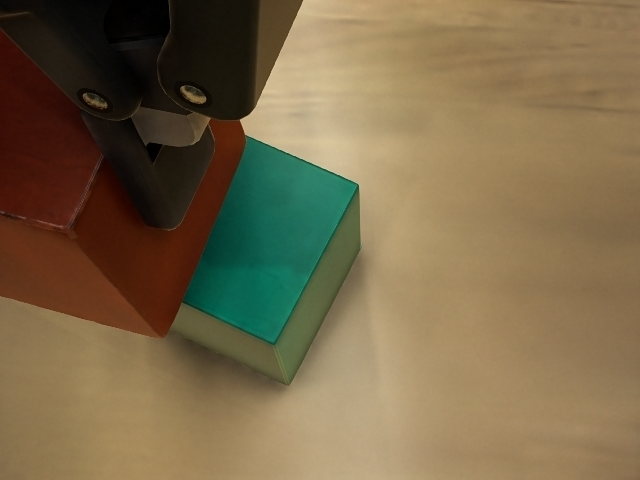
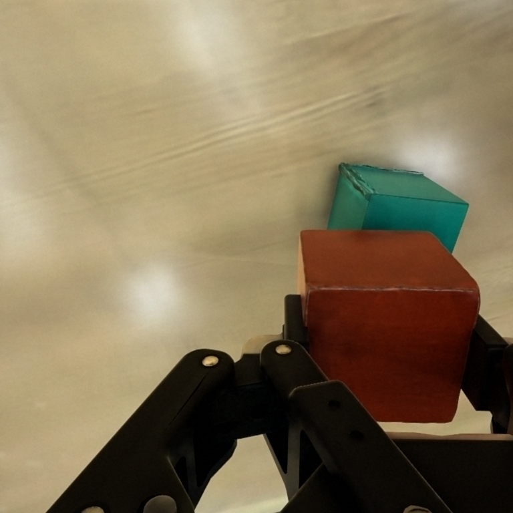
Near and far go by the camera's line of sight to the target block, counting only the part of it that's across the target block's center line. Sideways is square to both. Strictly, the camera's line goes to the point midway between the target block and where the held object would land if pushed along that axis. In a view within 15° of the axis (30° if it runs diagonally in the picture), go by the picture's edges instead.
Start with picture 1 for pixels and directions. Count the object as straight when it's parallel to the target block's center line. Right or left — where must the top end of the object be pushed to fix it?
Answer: It must be pushed to the right.
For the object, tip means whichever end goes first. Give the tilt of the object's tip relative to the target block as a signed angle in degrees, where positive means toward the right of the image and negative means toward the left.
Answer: +4.8°
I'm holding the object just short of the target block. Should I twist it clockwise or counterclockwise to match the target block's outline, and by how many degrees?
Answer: Clockwise, 8.4 degrees.
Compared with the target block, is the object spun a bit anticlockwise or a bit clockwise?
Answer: anticlockwise
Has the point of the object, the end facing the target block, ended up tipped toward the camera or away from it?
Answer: Toward the camera
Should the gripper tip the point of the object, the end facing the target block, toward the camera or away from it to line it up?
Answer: Away from it
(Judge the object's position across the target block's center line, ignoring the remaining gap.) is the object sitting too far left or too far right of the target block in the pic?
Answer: too far left
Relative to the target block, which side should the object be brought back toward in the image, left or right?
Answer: Right
